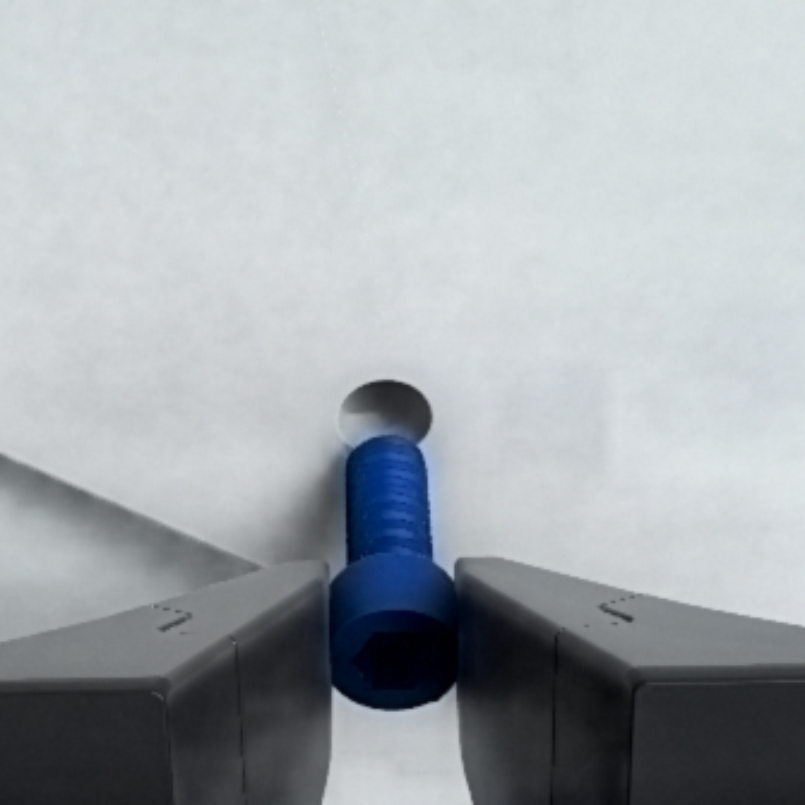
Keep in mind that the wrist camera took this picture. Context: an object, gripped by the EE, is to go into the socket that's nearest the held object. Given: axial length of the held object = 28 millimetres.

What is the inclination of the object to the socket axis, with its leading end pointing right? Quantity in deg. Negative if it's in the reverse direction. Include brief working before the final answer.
Leading end at (385, 467)
20 mm back along its center line: (391, 601)
If it were straight, that would be at (395, 601)
The difference has a component of 4.2 px left
At about 10.95 px/mm, that's 4.2 / 10.95 = 0.4 mm
Its rear end leans asin(0.4 / 20) = 1° that way, so its leading end points right
Final answer: 1
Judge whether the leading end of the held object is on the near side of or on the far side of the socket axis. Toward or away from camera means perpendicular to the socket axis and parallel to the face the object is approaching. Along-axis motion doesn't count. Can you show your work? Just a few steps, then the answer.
Leading end at (385, 467), socket at (384, 419)
Gap along the axis ≈ 1.9 mm
Pushed straight in, it lands at (384, 456)
Its miss has a component of 36.0 px to the far side
Scale that way ≈ 8.19 px/mm
Offset = 36.0 / 8.19 = 4.4 mm
Final answer: Far side
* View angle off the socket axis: 36°
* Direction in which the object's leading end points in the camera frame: [0.02, -0.69, 0.72]
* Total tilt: 1°
